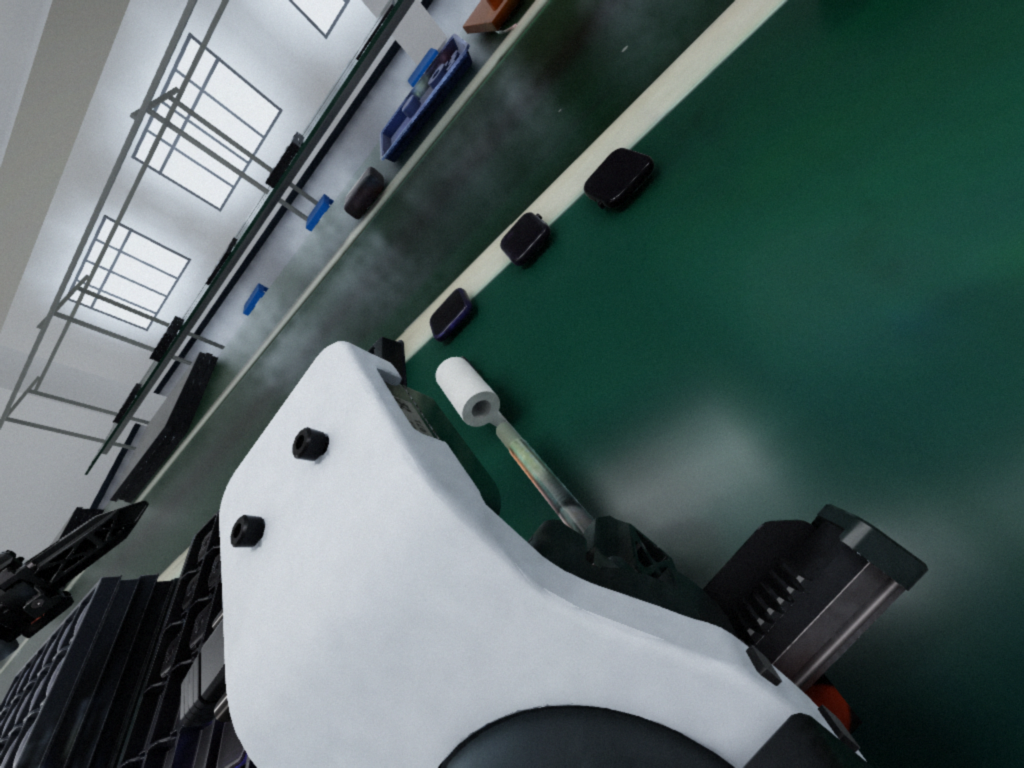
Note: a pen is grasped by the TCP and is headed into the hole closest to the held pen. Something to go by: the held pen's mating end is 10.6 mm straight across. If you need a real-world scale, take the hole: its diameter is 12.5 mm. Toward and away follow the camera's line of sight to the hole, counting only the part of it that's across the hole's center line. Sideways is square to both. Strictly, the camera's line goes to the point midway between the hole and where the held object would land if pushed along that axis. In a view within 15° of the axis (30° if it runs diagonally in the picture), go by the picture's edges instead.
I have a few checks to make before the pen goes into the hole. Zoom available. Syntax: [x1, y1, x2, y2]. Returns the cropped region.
[440, 380, 540, 480]
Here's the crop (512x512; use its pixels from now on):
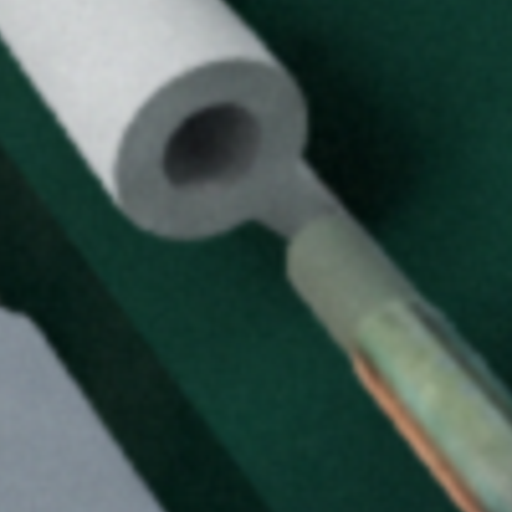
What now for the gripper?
Shift the pen 3 mm to the left and 4 mm toward the viewer. Then push it straight in.
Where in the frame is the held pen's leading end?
[321, 248]
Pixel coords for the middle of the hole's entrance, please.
[212, 150]
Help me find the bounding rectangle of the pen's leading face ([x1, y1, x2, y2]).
[281, 211, 359, 285]
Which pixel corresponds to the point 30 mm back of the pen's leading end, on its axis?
[456, 415]
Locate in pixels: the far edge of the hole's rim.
[238, 181]
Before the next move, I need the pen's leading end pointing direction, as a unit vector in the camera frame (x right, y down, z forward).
[-0.47, -0.47, 0.75]
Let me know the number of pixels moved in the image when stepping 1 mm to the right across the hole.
8.6
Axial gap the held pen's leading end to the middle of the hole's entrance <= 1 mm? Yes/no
no
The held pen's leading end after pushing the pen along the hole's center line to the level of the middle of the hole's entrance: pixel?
[246, 156]
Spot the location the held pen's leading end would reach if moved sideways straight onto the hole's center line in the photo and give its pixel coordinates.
[286, 243]
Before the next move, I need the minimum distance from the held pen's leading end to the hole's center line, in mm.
5 mm
